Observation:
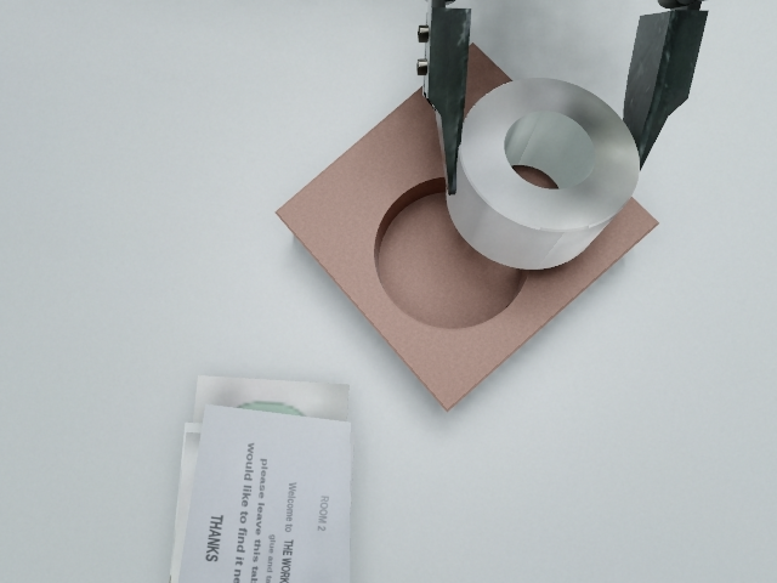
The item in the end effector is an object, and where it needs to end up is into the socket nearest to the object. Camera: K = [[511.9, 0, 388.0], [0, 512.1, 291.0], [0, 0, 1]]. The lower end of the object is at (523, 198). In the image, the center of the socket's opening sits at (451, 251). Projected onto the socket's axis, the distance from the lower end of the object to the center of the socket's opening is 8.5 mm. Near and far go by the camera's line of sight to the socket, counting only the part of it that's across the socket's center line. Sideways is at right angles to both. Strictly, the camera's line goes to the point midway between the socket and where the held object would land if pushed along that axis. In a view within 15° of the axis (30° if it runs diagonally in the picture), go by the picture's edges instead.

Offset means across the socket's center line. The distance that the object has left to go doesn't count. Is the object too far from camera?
Yes
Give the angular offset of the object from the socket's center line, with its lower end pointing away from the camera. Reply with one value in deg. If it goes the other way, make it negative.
-14
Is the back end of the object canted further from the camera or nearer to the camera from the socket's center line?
further
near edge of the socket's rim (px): (422, 323)
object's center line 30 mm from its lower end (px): (547, 153)
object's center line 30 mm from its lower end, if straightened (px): (538, 170)
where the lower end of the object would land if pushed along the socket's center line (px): (520, 205)
